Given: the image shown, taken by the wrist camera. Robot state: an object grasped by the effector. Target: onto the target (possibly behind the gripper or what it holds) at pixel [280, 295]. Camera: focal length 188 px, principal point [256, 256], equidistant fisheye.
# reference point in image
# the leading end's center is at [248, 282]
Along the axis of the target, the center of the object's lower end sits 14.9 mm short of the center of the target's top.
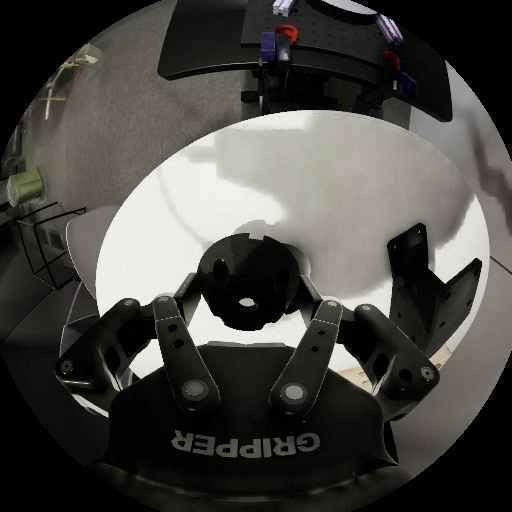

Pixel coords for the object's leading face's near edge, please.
[247, 232]
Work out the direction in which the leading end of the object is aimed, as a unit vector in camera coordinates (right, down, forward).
[-0.02, -0.45, 0.90]
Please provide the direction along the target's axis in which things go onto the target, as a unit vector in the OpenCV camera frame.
[0.07, -0.45, 0.89]
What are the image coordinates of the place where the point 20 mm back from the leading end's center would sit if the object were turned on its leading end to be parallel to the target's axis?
[244, 301]
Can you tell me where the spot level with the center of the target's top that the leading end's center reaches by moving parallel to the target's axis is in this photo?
[250, 271]
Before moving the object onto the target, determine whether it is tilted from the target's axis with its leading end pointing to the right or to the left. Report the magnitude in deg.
Left, 5.3 degrees
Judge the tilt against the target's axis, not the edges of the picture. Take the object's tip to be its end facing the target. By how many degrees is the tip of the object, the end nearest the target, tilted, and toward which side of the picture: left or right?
5.3° to the left
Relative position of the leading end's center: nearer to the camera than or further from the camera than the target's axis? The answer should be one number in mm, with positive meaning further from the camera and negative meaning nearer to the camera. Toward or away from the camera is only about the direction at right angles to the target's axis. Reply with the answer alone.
-21
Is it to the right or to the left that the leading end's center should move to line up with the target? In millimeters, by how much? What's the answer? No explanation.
Right, 25 mm
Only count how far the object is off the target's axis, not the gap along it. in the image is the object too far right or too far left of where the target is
too far left
